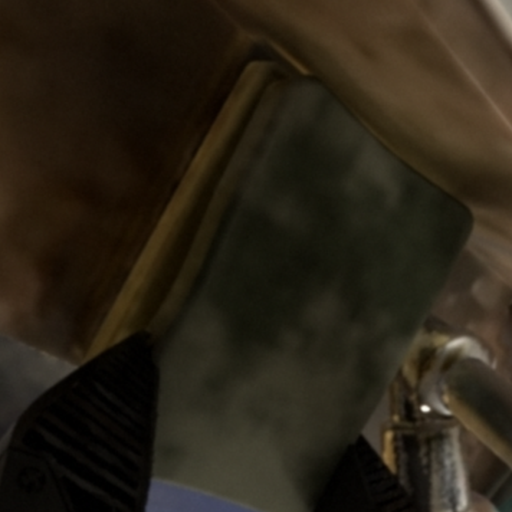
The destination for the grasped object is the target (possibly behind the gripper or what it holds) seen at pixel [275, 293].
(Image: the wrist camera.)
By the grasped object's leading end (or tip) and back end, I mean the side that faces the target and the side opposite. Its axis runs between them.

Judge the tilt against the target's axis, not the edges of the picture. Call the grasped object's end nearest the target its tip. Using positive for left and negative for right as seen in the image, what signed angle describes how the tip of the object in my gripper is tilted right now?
3°

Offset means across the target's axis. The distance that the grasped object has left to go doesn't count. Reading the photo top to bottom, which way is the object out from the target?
Toward the bottom

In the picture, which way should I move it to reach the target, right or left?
right

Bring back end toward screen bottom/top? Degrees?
Toward screen bottom, 6°

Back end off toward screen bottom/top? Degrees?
Toward screen top, 6°

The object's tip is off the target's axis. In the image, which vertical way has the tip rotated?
Down
